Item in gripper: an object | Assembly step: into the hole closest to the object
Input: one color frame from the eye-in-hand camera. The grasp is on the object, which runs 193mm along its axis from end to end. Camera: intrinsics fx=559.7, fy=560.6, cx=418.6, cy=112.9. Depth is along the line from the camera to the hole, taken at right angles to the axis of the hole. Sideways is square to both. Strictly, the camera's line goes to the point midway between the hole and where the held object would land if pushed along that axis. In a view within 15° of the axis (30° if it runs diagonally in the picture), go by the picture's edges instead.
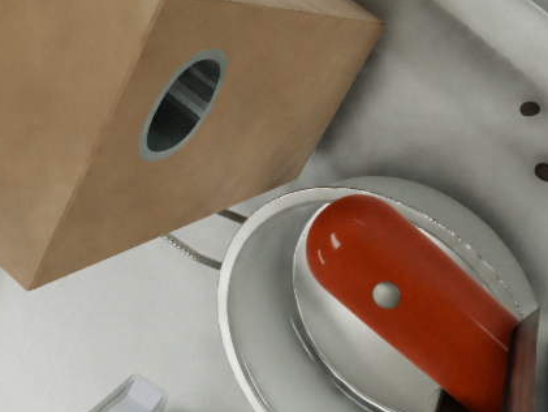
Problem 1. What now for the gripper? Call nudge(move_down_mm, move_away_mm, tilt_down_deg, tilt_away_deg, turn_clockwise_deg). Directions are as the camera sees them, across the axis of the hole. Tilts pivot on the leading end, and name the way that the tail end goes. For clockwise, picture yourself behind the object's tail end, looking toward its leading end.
nudge(-0.4, -4.2, -3, -11, 0)
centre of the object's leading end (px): (319, 213)
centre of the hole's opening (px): (184, 106)
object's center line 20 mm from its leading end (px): (409, 291)
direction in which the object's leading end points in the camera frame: [-0.76, -0.65, 0.02]
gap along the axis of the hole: 29 mm
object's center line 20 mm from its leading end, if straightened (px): (414, 287)
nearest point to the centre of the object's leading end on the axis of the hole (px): (315, 207)
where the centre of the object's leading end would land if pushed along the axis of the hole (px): (192, 115)
